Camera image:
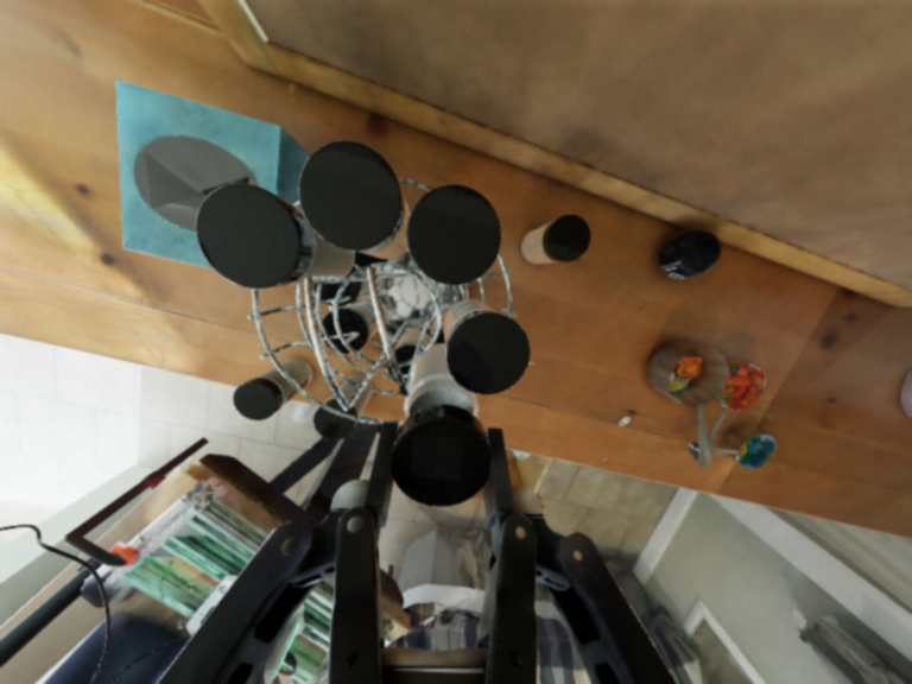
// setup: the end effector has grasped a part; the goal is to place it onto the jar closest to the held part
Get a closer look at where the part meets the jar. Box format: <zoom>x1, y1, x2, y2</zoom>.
<zoom>370, 330, 560, 520</zoom>
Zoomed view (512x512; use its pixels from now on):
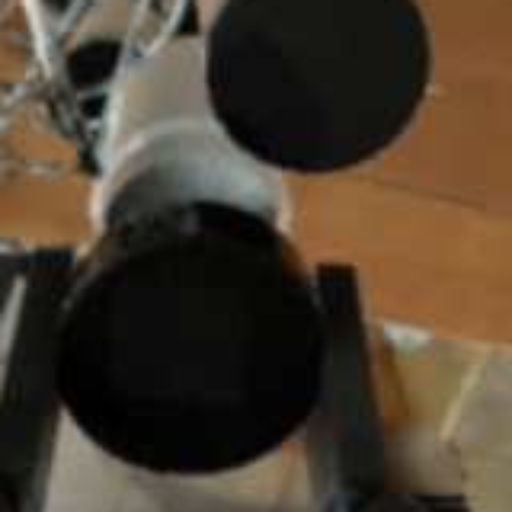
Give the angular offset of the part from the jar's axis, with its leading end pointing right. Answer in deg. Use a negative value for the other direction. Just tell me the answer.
0.8
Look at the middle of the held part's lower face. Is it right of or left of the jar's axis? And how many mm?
0.2 mm left
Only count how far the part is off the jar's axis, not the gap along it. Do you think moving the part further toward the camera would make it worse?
No
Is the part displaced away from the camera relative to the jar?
Yes
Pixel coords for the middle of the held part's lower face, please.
(192, 315)
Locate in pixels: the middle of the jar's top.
(191, 244)
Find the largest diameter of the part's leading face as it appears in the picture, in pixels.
252
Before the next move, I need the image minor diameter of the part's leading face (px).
223
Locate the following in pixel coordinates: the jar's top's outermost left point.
(91, 248)
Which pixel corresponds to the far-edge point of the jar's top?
(193, 331)
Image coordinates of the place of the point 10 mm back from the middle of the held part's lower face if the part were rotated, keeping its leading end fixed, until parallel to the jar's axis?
(193, 353)
